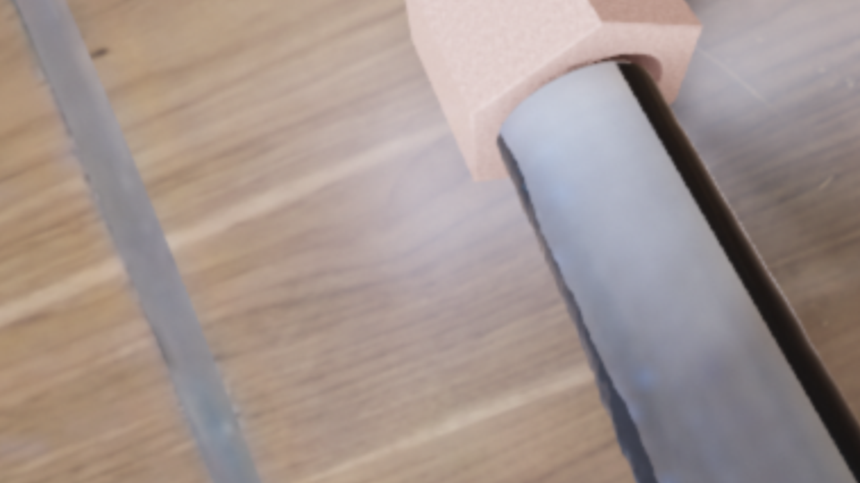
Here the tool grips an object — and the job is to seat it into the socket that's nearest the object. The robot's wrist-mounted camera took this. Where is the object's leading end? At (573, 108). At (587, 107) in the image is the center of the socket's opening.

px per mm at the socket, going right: 3.5
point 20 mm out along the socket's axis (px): (620, 165)
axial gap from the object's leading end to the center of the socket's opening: 1.7 mm
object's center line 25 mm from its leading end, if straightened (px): (616, 185)
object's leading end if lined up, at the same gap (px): (589, 111)
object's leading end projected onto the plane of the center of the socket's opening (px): (571, 103)
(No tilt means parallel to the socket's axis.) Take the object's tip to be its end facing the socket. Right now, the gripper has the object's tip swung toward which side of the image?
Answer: Right
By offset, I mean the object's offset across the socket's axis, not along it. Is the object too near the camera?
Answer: Yes
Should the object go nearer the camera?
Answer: No
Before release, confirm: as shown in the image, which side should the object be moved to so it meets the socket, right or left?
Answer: Right
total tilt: 1.5°
